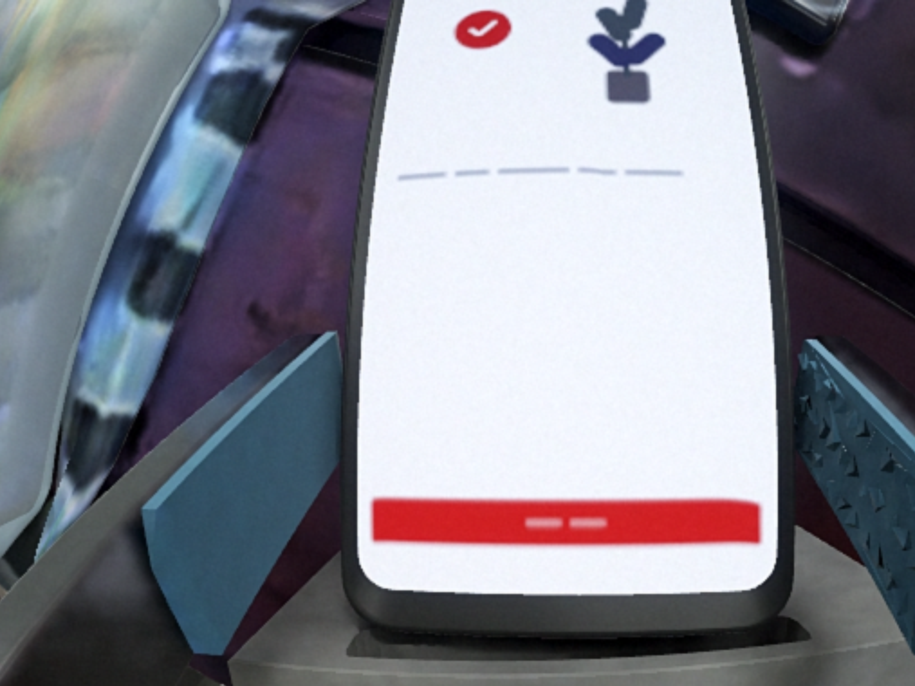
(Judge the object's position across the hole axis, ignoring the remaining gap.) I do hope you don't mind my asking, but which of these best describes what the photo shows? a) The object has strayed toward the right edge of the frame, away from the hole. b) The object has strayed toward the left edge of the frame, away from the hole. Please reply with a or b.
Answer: b
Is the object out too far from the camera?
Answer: Yes
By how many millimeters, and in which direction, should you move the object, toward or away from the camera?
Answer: 2 mm toward the camera
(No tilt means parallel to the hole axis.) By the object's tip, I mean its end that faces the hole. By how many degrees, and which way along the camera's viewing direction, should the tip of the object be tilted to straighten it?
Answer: 10° away from the camera
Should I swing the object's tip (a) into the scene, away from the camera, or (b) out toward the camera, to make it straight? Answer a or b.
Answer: a
